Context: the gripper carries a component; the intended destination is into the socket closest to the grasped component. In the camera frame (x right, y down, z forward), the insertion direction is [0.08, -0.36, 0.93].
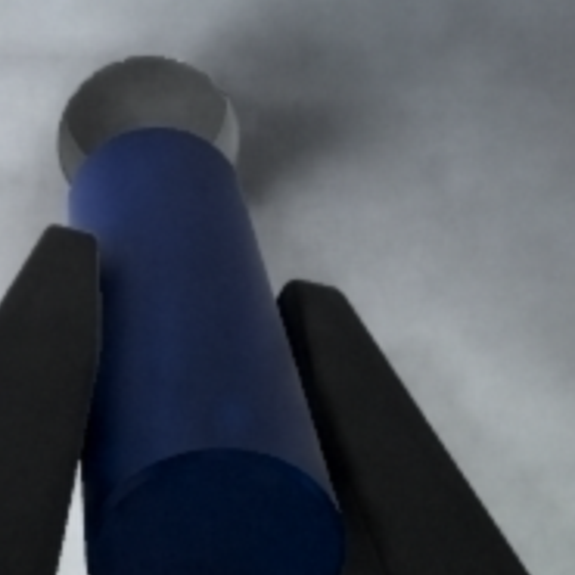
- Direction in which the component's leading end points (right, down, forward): [0.03, -0.45, 0.89]
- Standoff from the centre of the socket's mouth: 6 mm
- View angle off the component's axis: 27°
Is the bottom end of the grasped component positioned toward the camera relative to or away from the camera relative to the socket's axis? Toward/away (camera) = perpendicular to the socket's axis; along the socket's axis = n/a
Away
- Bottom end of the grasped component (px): (154, 205)
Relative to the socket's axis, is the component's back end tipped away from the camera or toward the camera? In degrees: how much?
Away, 6°
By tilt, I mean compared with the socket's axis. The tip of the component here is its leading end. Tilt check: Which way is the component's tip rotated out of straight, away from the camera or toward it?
The tip is rotated 6° toward the camera.
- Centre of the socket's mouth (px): (147, 143)
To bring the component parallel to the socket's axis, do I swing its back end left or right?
Left
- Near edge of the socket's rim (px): (141, 56)
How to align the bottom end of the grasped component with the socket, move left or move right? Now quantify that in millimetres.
0 mm
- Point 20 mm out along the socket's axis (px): (153, 219)
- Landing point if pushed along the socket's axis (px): (152, 182)
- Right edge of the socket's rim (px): (238, 136)
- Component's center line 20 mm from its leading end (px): (173, 317)
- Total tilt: 7°
